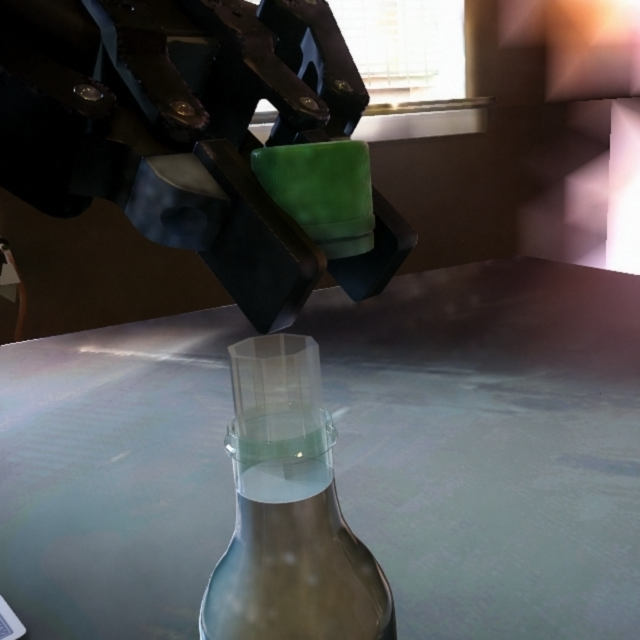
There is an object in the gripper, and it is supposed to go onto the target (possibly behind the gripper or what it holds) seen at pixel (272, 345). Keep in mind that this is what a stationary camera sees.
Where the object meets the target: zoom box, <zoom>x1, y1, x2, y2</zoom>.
<zoom>100, 60, 470, 430</zoom>
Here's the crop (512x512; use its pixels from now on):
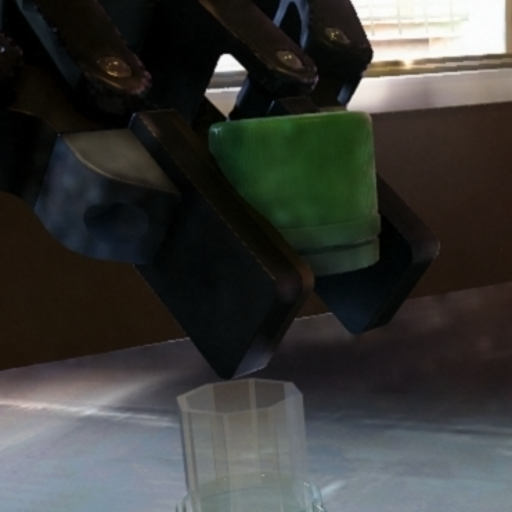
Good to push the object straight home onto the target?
Not yet. Shift the object 11.6 mm left and 3.2 mm toward the camera. Then slide it straight on.
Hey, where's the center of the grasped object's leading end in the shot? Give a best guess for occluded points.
(301, 264)
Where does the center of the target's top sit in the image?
(238, 395)
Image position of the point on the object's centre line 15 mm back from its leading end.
(293, 168)
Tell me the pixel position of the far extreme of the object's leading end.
(297, 253)
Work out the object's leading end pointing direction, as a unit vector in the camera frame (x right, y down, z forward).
[0.08, 0.96, 0.26]
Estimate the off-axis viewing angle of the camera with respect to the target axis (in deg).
74
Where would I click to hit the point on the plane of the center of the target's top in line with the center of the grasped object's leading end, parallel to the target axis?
(309, 383)
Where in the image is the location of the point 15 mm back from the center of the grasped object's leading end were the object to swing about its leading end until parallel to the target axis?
(293, 168)
